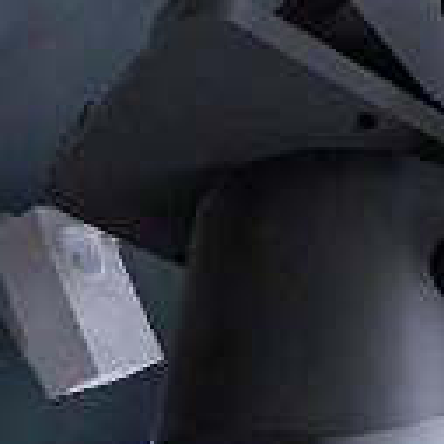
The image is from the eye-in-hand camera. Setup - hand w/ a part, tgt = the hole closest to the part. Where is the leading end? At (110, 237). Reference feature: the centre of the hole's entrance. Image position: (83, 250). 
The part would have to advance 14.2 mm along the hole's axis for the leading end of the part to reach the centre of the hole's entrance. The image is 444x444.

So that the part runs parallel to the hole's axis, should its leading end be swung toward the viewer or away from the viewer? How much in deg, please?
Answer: Toward, 20°
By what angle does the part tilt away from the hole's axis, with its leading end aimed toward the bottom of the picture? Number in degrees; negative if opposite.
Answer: 12
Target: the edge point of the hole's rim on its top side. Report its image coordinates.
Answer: (69, 226)
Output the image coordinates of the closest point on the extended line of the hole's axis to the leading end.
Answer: (110, 235)
